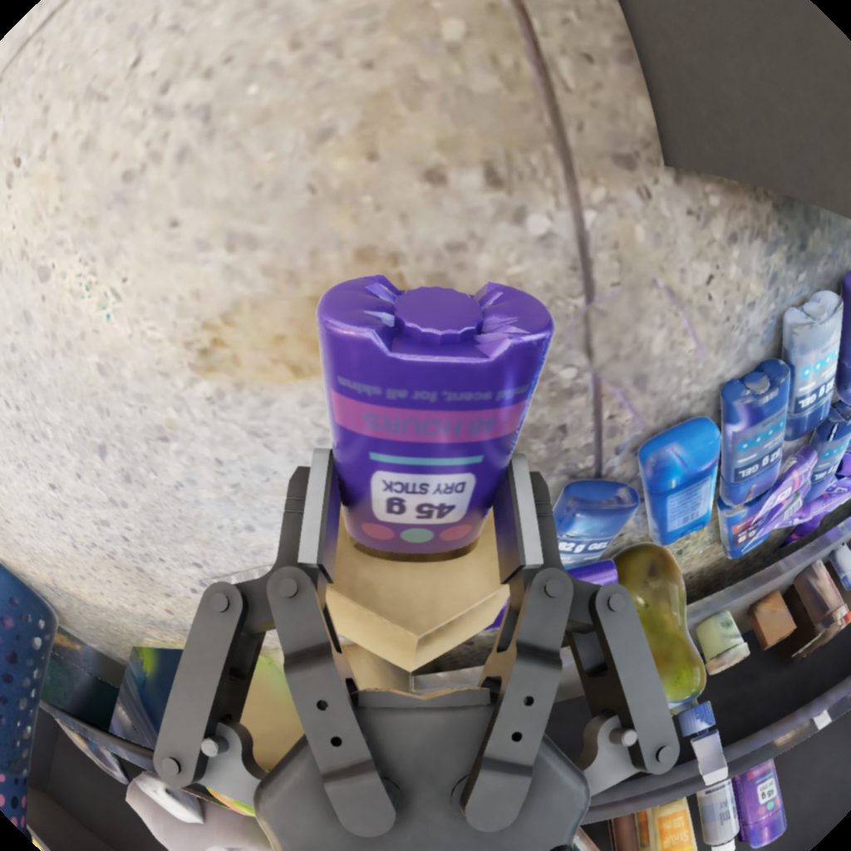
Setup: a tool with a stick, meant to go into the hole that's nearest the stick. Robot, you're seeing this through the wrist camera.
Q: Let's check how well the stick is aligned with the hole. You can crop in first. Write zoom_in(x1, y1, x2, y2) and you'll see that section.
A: zoom_in(140, 200, 670, 730)
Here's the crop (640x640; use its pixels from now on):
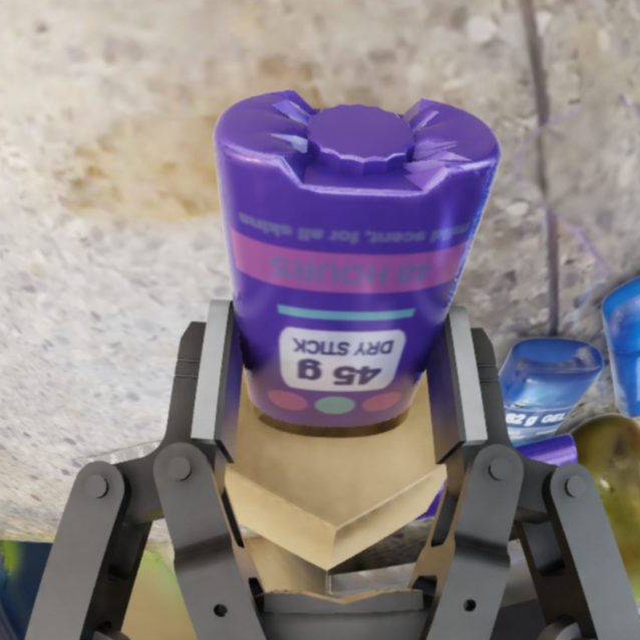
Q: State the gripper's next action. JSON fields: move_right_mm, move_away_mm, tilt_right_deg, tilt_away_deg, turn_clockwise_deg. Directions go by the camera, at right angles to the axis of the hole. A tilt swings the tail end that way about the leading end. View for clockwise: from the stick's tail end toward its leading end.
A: {"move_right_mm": 0.4, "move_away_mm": 2.4, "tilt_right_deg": 0, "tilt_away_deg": 9, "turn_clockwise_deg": 0}
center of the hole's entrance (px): (331, 400)
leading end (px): (331, 386)
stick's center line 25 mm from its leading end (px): (336, 342)
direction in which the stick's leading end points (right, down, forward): [-0.08, 0.67, 0.74]
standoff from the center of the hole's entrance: 11 mm
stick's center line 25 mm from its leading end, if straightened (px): (338, 331)
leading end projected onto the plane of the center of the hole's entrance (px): (329, 406)
